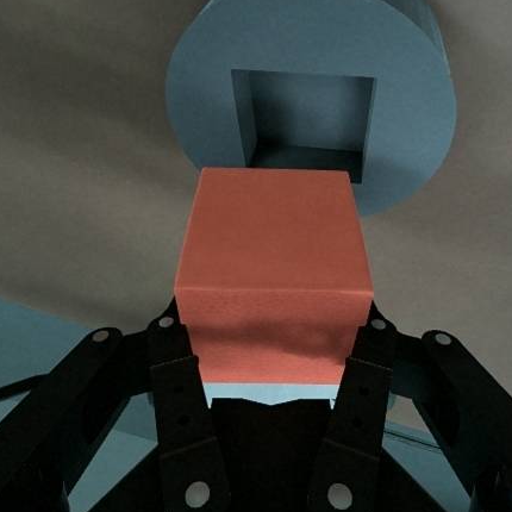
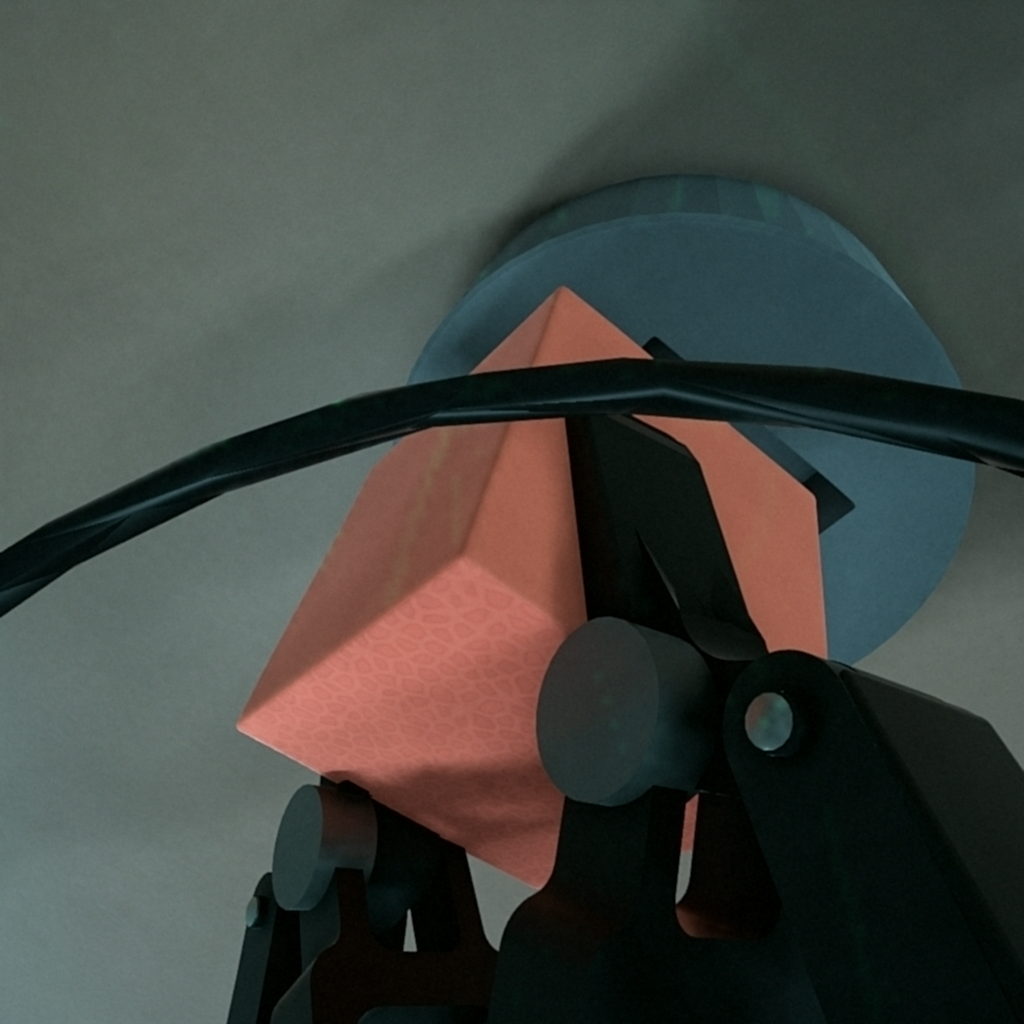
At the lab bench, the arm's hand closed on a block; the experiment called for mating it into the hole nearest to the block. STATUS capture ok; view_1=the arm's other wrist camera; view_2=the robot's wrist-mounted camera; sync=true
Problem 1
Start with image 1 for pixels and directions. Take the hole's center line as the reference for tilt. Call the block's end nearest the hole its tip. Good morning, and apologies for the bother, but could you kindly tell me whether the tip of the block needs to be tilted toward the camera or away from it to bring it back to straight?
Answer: Toward
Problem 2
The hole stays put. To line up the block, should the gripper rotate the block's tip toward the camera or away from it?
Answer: Rotate the tip 8° toward the camera.
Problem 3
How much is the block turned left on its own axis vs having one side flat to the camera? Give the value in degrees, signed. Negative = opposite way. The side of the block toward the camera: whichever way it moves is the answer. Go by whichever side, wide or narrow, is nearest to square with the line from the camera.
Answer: 0
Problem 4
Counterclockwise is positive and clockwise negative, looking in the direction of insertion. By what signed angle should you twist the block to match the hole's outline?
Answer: +3°
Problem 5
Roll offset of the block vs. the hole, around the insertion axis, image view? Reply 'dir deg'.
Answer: cw 3
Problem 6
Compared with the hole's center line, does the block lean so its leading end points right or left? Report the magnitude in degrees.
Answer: left, 9 deg
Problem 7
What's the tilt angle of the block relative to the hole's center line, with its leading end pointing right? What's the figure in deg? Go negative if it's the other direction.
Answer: -9
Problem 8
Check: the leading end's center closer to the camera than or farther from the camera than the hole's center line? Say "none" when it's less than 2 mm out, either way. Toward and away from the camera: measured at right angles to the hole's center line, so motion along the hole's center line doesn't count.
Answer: farther
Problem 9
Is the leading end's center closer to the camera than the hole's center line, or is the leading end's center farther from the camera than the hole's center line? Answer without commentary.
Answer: farther
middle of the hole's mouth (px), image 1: (301, 131)
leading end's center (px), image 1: (274, 220)
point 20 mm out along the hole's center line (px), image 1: (295, 159)
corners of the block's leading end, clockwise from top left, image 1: (202, 166), (348, 169), (332, 263), (213, 261)
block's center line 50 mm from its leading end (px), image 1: (272, 317)
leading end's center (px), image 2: (578, 482)
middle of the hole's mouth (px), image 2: (661, 508)
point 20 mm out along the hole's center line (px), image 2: (658, 556)
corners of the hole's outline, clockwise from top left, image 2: (656, 330), (858, 505), (665, 648), (483, 510)
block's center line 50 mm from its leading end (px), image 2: (525, 708)
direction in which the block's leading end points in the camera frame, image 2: [0.21, -0.69, 0.69]
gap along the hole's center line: 32.3 mm
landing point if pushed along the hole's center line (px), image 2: (595, 411)
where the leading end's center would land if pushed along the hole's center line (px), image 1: (286, 172)
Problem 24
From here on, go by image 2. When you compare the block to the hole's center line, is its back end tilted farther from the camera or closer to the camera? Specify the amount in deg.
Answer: farther, 12 deg
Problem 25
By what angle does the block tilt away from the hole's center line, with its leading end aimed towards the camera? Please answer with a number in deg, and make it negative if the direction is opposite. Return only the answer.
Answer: 12
